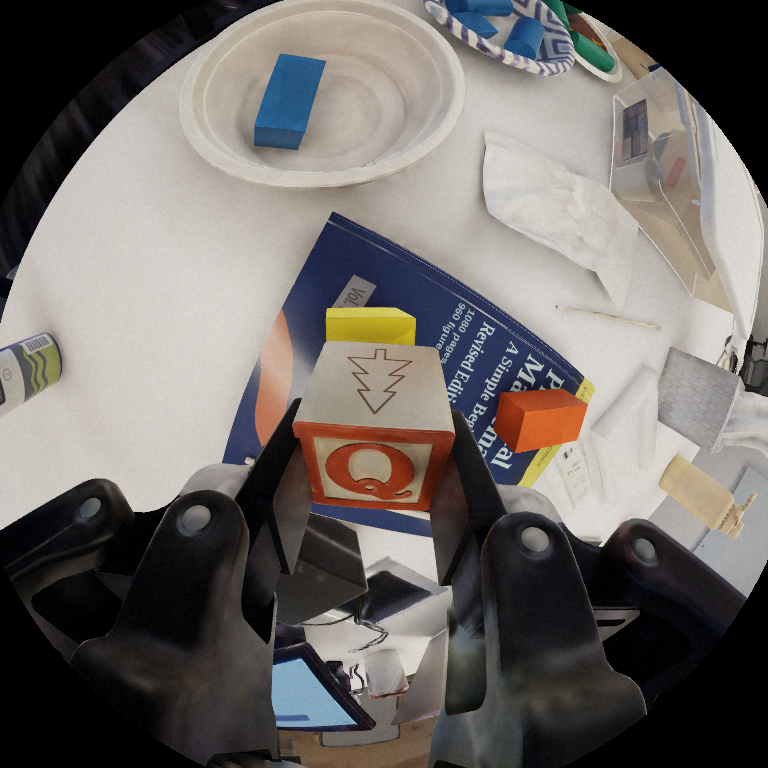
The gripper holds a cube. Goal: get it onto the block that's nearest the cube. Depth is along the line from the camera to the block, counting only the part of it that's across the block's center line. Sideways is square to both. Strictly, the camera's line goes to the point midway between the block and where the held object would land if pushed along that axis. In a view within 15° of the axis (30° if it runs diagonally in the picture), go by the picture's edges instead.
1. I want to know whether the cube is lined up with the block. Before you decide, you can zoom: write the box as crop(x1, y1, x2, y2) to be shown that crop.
crop(280, 270, 510, 500)
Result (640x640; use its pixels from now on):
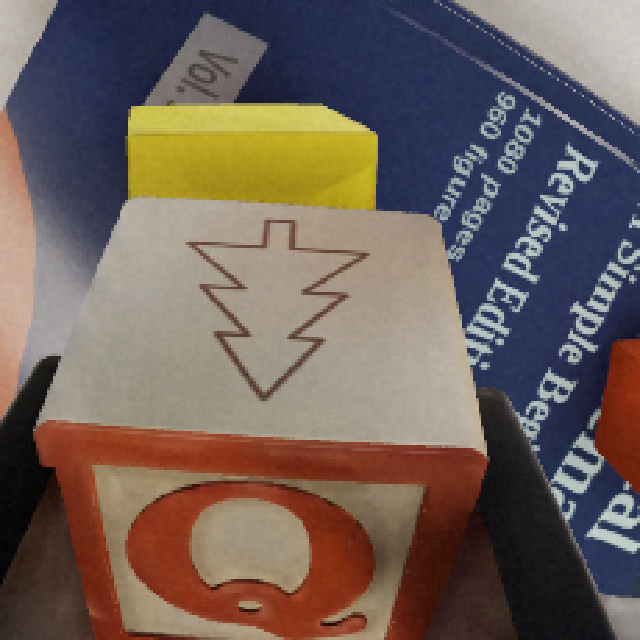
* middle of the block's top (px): [254, 259]
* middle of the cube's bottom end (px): [275, 327]
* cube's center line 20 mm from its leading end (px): [264, 473]
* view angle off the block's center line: 19 deg
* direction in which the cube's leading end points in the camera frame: [0.04, -0.60, 0.80]
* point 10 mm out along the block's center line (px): [267, 286]
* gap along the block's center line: 1.6 cm
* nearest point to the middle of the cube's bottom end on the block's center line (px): [277, 304]
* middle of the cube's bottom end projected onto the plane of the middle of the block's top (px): [253, 278]
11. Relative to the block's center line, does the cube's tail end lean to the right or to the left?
left
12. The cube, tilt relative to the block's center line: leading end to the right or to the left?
right
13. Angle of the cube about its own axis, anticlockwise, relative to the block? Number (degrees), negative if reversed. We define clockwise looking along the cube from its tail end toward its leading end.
0
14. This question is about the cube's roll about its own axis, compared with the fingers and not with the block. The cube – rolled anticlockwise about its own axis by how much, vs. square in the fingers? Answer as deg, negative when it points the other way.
1
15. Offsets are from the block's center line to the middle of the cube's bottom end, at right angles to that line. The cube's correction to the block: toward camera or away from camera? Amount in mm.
Toward camera, 2 mm.
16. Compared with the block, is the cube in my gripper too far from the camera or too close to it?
It's too far from the camera.
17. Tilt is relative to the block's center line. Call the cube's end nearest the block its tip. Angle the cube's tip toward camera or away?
away
